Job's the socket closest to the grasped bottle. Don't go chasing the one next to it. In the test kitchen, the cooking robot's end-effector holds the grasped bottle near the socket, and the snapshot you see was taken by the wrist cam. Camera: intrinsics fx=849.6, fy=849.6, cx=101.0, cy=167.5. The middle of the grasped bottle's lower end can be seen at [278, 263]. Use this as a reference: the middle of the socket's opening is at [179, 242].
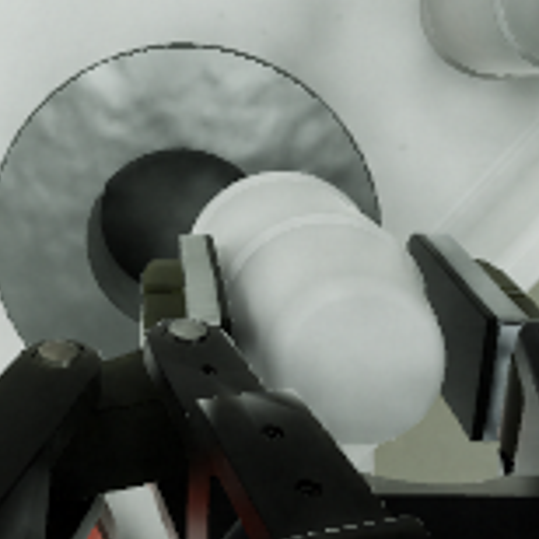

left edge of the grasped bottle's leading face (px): [184, 262]
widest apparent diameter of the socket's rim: 190 px
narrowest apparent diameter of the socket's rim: 183 px
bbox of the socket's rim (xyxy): [86, 148, 275, 332]
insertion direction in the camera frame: [0.11, -0.15, 0.98]
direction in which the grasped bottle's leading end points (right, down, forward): [0.03, -0.11, 0.99]
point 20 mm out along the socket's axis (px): [178, 263]
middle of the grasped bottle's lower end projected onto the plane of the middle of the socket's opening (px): [274, 250]
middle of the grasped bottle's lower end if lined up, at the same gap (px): [178, 254]
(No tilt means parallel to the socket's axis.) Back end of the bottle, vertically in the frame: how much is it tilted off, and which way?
2°, up
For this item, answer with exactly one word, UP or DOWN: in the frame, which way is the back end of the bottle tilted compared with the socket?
UP
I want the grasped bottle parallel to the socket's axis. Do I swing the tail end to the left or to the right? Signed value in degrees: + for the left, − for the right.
+5
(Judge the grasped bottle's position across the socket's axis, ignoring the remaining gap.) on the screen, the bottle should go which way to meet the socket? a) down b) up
b
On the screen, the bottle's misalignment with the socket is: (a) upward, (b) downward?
(b) downward
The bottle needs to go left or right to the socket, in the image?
Left
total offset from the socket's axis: 23.1 mm
